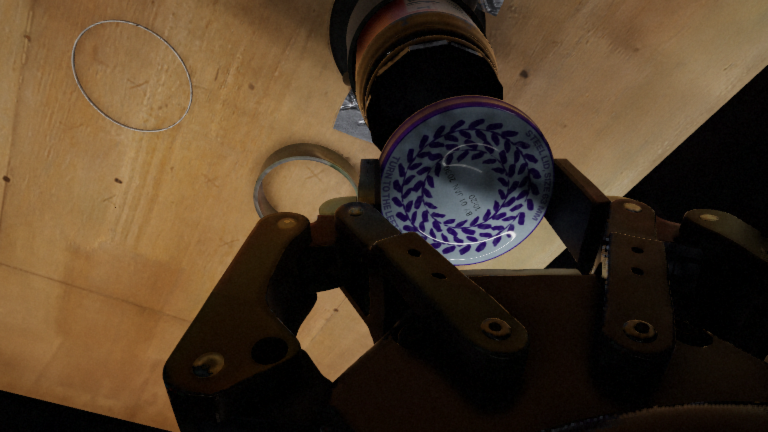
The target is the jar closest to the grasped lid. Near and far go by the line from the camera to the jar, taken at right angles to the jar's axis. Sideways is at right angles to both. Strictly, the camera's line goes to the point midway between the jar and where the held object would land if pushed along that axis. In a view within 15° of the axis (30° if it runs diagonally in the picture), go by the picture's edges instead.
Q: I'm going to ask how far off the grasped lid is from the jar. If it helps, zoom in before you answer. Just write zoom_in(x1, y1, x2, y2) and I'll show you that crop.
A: zoom_in(240, 0, 600, 360)
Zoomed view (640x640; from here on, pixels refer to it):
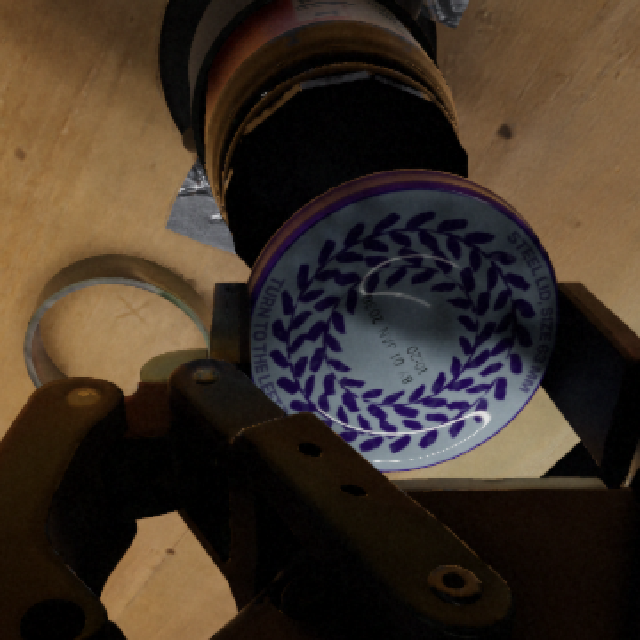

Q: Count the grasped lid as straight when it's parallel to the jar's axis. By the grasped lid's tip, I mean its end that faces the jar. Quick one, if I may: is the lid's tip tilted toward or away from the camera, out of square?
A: Away

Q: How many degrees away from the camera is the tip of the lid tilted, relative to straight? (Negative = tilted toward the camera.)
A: 7°

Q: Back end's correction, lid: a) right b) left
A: b

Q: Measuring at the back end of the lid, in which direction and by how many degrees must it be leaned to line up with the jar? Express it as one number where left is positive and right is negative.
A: +3°

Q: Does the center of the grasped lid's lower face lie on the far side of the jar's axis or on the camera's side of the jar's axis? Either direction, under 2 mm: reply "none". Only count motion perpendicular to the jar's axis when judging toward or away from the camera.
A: far side

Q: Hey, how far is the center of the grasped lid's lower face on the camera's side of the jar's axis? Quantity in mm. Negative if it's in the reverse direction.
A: -11.8
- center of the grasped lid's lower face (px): (395, 327)
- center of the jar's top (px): (347, 205)
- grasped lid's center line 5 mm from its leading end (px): (400, 337)
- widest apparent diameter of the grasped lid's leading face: 321 px
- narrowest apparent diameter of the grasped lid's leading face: 280 px
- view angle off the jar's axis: 25°
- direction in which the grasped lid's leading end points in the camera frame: [-0.04, -0.48, 0.88]
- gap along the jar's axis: 39.6 mm
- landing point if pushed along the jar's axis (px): (367, 244)
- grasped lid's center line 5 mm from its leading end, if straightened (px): (399, 339)
